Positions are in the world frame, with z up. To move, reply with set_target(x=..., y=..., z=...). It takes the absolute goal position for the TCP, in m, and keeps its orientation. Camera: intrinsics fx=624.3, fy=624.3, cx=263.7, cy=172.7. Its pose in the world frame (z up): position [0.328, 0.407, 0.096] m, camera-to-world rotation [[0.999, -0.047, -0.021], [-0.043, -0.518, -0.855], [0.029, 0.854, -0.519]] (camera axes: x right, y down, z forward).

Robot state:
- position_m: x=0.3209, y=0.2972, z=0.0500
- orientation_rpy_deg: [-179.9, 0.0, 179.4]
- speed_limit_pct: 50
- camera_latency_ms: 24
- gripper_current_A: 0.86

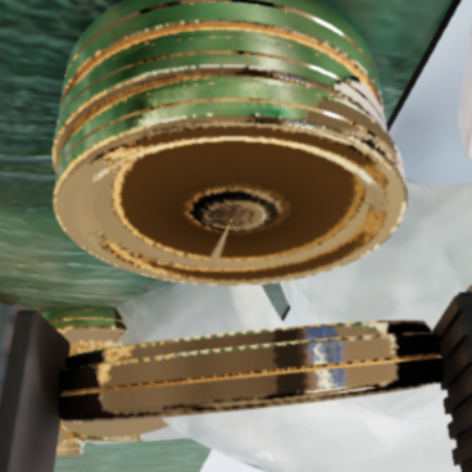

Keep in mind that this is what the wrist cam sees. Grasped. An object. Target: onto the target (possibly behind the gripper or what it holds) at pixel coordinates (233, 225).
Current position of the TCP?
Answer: x=0.3209, y=0.2972, z=0.0500
